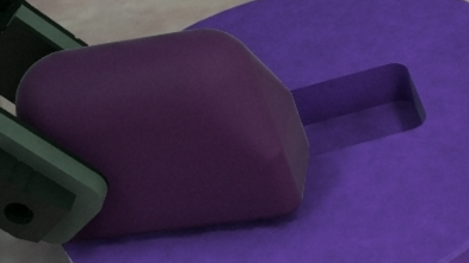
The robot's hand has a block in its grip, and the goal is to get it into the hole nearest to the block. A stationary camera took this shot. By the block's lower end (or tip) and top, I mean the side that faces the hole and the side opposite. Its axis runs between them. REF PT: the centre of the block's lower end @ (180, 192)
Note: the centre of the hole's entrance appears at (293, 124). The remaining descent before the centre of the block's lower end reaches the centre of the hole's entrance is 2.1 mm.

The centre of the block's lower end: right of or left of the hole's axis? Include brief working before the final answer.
Lower end at (180, 192), hole at (293, 124)
Gap along the axis ≈ 2.1 mm
Pushed straight in, it lands at (182, 198)
Its miss has a component of 129.3 px left
Scale that way ≈ 4.02 px/mm
Offset = 129.3 / 4.02 = 32.2 mm
Answer: Left

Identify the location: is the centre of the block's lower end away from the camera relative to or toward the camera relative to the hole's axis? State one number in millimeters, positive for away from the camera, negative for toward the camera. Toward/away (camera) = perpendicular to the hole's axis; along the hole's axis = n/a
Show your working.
Lower end at (180, 192), hole at (293, 124)
Gap along the axis ≈ 2.1 mm
Pushed straight in, it lands at (182, 198)
Its miss has a component of 34.1 px toward the camera
Scale that way ≈ 2.52 px/mm
Offset = 34.1 / 2.52 = 13.5 mm
Answer: -13.5

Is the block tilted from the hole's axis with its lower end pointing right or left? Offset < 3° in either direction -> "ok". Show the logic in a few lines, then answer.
Lower end at (180, 192)
30 mm back along its center line: (137, 95)
If it were straight, that would be at (142, 97)
The difference has a component of 4.1 px left
At about 4.44 px/mm, that's 4.1 / 4.44 = 0.9 mm
Its top leans asin(0.9 / 30) = 2° that way, so its lower end points right
Answer: ok

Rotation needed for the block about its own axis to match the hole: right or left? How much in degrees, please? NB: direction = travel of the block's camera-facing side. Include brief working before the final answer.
Across its lower end, its midline runs from (60, 208) to (306, 175)
Matched to the hole, that would run from (54, 230) to (306, 154)
So it's rolled about 14° left
Answer: Right, 14°

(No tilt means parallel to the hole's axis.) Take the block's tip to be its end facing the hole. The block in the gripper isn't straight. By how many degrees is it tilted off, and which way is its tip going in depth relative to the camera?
2°, tip toward the camera

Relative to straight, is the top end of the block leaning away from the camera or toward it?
It leans 2 degrees away from the camera.
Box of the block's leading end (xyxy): [44, 138, 312, 247]
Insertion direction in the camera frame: [0.22, 0.77, 0.60]
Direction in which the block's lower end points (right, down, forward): [0.26, 0.79, 0.56]
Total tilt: 3°
